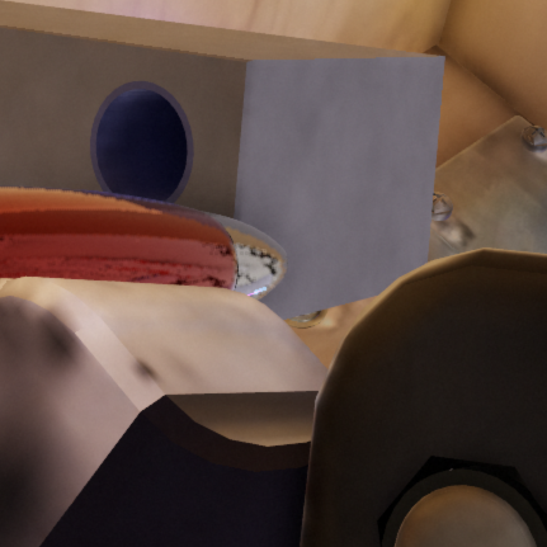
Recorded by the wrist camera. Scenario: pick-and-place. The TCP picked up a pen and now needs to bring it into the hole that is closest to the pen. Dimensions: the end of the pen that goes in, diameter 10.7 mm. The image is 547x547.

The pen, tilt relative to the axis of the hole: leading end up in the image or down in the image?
Down

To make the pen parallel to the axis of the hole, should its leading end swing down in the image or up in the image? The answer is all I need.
Up

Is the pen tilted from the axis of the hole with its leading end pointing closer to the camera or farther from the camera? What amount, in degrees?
Farther, 7°

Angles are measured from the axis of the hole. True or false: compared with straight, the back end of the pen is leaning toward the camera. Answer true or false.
true

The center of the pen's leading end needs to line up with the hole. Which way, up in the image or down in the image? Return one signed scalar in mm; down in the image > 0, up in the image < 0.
-13

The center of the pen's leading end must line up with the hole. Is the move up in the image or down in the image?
Up

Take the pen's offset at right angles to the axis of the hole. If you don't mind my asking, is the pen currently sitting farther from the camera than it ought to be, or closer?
closer

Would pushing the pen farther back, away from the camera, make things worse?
No

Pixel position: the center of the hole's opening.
(140, 148)

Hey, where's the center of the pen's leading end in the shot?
(272, 262)

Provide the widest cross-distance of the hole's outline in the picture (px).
119 px

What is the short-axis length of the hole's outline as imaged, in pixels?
90 px

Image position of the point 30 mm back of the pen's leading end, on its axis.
(87, 274)

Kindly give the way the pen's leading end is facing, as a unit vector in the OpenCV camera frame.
[0.49, 0.14, 0.86]

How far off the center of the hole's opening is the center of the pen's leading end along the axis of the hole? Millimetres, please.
2 mm

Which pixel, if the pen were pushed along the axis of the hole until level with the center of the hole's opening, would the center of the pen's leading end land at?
(284, 260)
